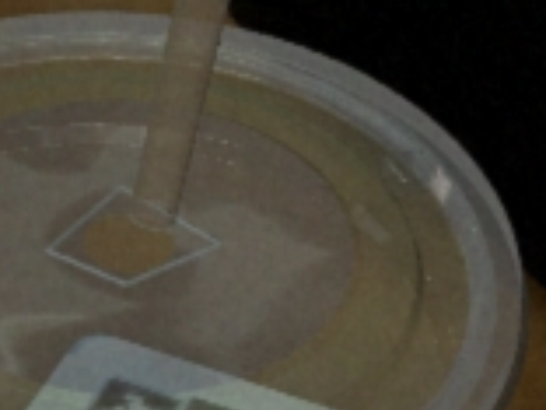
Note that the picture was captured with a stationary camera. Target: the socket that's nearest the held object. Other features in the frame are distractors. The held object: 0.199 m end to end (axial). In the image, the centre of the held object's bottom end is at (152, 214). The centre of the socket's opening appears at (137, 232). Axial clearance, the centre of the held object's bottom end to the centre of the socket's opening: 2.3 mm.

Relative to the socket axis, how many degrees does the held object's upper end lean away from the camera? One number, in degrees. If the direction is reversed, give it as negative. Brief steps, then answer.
If it were straight, the held object would be seen about 50° from end-on
It's seen about 51° from end-on
Its upper end leans 51 - 50 = 1° farther from the camera, so its lower end points closer to the camera
Answer: 1

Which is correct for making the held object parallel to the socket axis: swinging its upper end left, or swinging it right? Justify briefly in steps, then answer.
Lower end at (152, 214)
20 mm back along its center line: (182, 84)
If it were straight, that would be at (156, 83)
The difference has a component of 26.0 px right
At about 8.71 px/mm, that's 26.0 / 8.71 = 3.0 mm
Its upper end leans asin(3.0 / 20) = 9° that way, so its lower end points left
Answer: left
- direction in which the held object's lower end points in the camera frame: [-0.28, 0.72, 0.63]
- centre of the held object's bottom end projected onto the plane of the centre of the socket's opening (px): (151, 228)
